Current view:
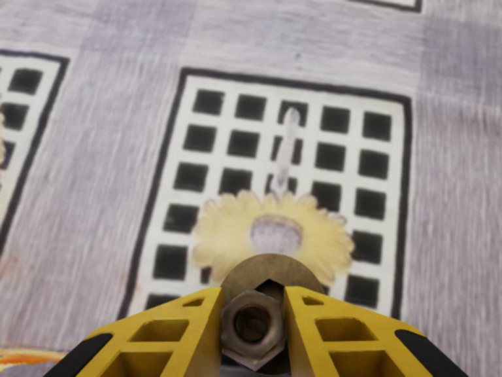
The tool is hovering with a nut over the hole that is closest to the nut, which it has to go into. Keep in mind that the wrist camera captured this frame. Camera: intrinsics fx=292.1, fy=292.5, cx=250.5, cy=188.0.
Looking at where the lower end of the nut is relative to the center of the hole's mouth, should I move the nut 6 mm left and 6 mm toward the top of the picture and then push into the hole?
No. That move goes the wrong way. Tilt the nut's rear end 27° toward the bottom of the picture, pivoting on its leading end. Move the nut 6 mm right and 6 mm toward the top of the picture. Then guide it straight in.
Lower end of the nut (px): [253, 334]
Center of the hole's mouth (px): [271, 311]
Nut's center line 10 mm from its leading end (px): [252, 325]
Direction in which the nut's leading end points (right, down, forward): [0.03, 0.65, 0.76]
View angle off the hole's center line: 10°
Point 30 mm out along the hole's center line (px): [278, 332]
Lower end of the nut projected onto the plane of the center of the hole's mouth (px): [253, 330]
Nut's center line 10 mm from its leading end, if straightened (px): [253, 342]
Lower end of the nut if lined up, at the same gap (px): [272, 314]
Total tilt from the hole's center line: 27°
